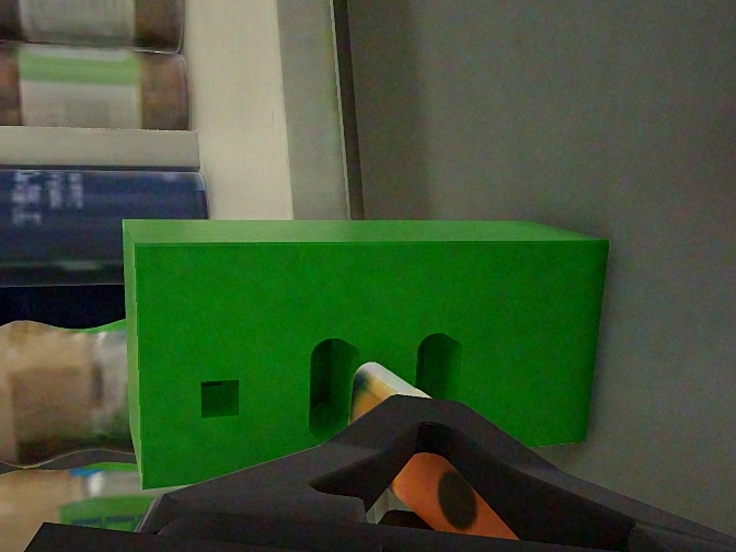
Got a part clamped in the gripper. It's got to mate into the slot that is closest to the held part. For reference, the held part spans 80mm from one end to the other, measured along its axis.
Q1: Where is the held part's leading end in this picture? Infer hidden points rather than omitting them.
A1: [365, 407]

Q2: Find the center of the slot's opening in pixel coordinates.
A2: [334, 390]

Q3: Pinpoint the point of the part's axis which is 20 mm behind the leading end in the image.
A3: [422, 451]

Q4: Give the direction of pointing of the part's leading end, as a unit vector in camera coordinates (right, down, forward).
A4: [-0.56, -0.36, 0.75]

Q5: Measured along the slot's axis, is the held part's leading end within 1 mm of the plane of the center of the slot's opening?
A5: no

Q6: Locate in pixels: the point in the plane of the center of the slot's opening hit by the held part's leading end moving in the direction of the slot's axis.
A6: [343, 385]

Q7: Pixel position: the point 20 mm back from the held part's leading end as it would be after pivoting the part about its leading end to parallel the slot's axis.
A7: [400, 442]

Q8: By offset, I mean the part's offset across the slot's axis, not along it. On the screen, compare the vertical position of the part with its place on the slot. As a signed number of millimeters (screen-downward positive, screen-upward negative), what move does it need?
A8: +0.8 mm

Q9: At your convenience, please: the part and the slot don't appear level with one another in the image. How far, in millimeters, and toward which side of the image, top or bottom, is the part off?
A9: Toward the top, 0.8 mm

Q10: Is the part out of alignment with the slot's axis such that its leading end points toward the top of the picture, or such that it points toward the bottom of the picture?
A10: up

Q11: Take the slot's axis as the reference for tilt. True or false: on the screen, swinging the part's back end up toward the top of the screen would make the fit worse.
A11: False

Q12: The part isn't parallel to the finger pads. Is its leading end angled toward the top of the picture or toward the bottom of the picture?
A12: down

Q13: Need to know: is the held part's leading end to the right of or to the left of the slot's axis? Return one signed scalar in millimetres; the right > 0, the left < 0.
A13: 2.2

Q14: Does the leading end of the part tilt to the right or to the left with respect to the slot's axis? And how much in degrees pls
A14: left, 14°

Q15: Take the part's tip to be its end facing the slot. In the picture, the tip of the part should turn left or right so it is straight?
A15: right
